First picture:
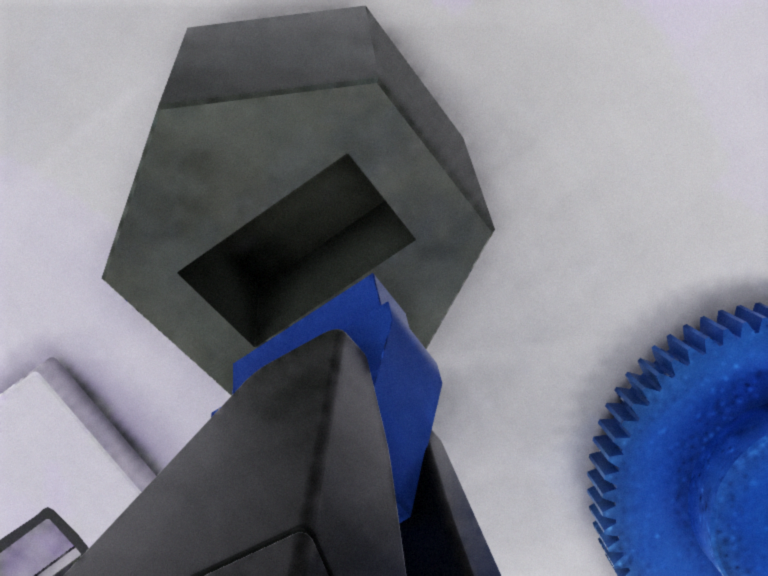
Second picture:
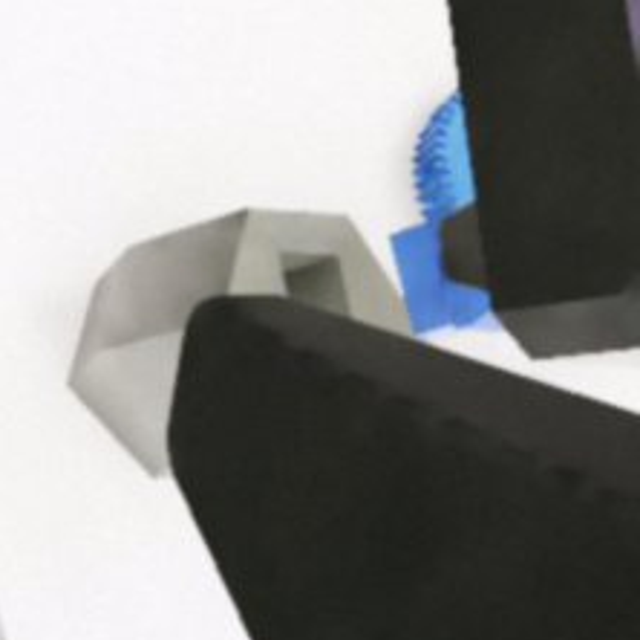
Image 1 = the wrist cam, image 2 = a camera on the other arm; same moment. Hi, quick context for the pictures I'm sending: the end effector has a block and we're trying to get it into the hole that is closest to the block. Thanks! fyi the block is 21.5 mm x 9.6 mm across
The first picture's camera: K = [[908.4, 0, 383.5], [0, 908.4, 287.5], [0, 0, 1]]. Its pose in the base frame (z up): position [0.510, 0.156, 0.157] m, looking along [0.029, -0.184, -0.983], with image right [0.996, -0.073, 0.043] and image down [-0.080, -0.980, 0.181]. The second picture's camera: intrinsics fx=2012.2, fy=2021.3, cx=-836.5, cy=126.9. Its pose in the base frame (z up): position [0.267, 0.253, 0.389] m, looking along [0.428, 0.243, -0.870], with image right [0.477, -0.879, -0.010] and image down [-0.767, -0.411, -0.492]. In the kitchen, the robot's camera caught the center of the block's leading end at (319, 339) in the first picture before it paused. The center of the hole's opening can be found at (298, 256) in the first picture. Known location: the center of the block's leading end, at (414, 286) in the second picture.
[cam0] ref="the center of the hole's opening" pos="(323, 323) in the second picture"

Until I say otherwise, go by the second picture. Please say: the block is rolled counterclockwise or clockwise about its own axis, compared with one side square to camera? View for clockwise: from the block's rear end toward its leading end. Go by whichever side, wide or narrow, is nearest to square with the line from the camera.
clockwise

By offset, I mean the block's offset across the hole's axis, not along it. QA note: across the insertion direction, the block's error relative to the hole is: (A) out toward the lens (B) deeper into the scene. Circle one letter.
B

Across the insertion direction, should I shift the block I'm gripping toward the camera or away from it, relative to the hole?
I should shift it toward the camera.

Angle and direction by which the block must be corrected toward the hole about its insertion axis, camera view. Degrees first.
2° counterclockwise

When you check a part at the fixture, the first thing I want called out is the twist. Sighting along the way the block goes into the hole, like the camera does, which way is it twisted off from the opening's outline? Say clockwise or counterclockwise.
clockwise

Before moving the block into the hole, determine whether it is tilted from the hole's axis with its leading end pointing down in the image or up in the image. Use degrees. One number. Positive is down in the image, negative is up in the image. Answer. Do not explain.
3

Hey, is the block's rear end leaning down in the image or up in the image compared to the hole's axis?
up
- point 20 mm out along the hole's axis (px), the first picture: (296, 351)
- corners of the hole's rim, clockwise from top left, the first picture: (176, 272), (347, 152), (419, 239), (254, 347)
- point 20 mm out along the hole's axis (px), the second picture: (419, 299)
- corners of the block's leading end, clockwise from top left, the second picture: (387, 235), (414, 237), (441, 338), (414, 336)
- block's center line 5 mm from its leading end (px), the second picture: (439, 278)
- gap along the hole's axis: 1.91 cm
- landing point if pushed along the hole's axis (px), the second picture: (323, 309)
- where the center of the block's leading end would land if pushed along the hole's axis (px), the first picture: (318, 249)
